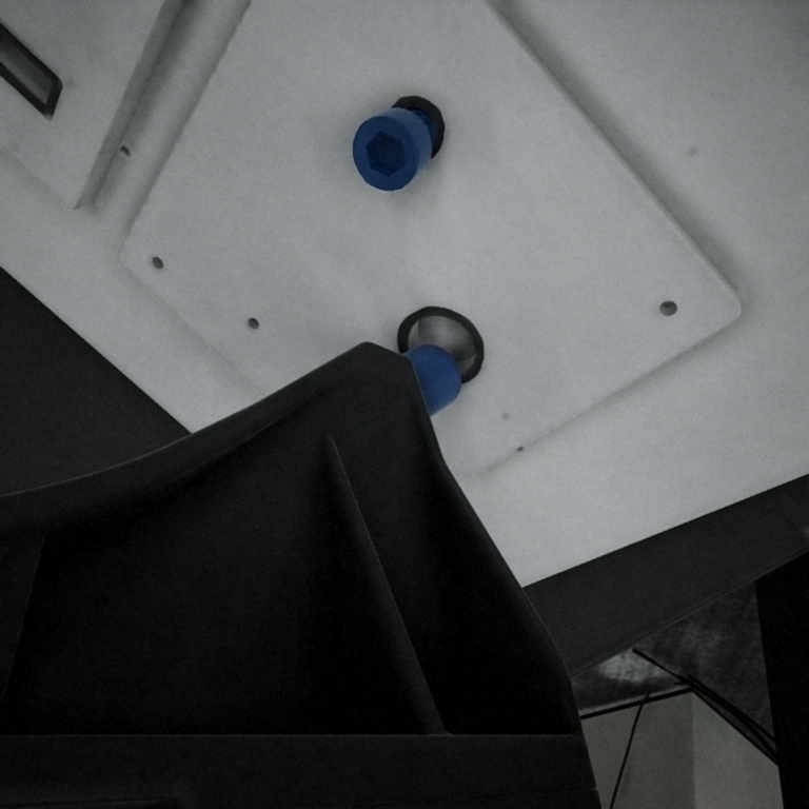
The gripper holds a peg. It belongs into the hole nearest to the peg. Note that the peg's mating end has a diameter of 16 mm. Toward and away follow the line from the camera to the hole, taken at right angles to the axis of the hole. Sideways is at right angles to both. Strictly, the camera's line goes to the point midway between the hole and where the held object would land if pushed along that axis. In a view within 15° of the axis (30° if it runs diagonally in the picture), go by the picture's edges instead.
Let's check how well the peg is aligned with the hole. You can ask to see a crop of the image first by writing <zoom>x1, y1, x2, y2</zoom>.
<zoom>350, 320, 510, 480</zoom>
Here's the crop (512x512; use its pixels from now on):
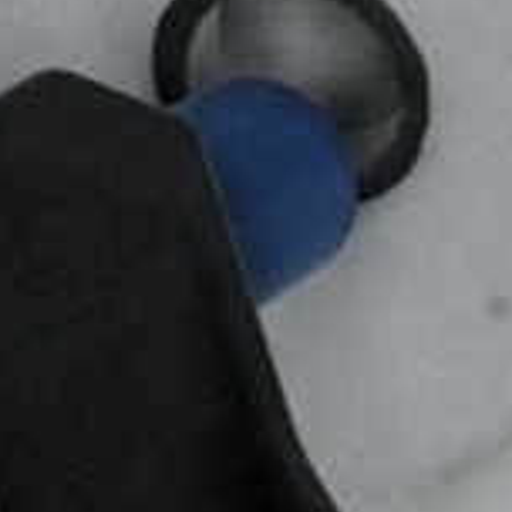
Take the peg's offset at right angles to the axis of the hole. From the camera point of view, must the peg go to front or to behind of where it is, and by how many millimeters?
To front, 5 mm
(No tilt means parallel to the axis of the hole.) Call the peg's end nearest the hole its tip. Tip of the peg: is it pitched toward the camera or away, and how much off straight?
Away, 6°
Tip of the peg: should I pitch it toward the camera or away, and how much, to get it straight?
Toward, 6°
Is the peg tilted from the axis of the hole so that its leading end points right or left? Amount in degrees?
17° right
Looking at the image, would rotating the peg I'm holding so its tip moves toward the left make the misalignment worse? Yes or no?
No
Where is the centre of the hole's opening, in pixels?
[290, 88]
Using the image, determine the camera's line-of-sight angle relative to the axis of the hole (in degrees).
34
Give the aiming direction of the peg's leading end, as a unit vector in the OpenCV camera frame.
[0.53, -0.32, 0.79]
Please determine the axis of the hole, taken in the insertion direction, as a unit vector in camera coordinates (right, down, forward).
[0.33, -0.55, 0.76]
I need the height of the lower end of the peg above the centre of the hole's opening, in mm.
5
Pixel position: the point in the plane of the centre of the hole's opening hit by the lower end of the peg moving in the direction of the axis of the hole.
[286, 143]
